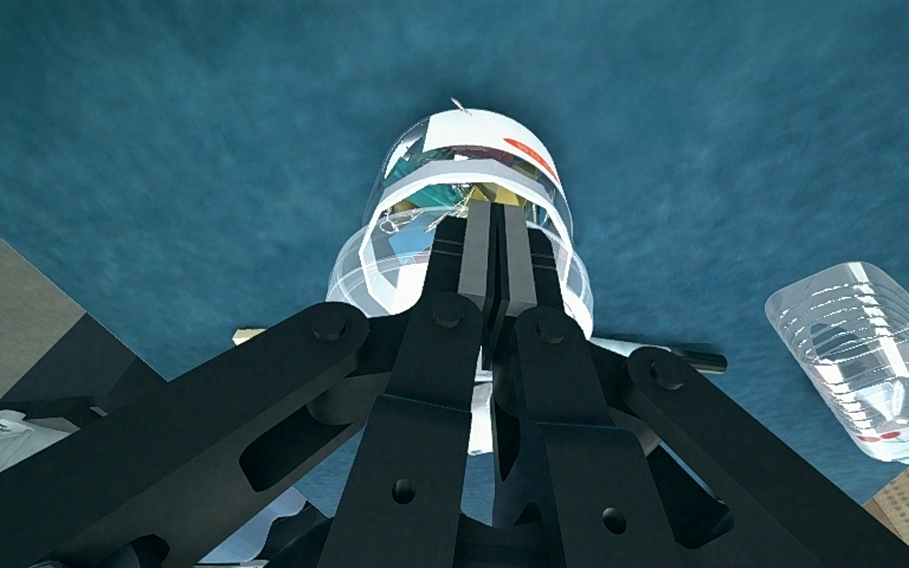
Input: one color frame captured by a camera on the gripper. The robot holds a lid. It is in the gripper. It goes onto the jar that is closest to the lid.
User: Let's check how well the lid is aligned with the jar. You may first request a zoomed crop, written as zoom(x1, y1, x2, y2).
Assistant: zoom(260, 80, 680, 500)
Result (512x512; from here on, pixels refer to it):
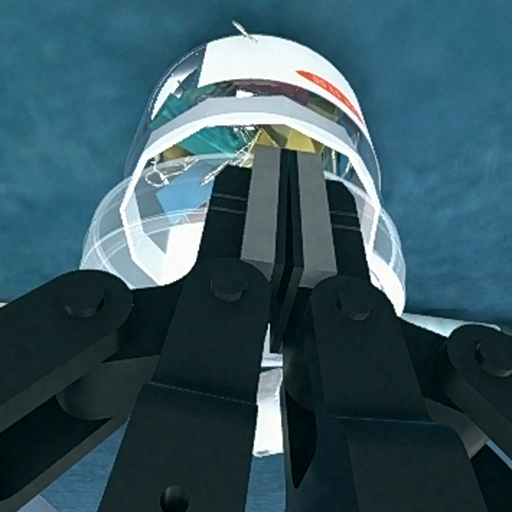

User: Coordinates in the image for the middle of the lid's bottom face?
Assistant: (243, 259)

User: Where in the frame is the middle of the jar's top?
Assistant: (248, 234)

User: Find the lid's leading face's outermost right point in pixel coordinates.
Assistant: (394, 269)

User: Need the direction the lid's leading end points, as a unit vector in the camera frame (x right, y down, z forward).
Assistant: [0.08, -0.83, 0.56]

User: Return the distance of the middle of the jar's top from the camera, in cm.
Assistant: 17.7 cm

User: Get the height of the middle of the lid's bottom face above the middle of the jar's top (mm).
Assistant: 14.5 mm

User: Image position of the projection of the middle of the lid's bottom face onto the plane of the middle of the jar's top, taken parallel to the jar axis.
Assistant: (244, 232)

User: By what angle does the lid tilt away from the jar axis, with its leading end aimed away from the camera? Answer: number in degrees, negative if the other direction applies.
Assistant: -14

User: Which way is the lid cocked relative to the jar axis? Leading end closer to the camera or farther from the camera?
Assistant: closer

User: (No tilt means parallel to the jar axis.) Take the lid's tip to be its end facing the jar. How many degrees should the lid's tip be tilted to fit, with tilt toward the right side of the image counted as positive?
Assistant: -2°

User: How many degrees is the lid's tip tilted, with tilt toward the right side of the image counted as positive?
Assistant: 2°

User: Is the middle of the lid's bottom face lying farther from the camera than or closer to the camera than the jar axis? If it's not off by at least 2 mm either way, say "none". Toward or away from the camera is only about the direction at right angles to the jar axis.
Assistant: none

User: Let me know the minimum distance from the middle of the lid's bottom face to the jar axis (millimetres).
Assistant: 1.7 mm
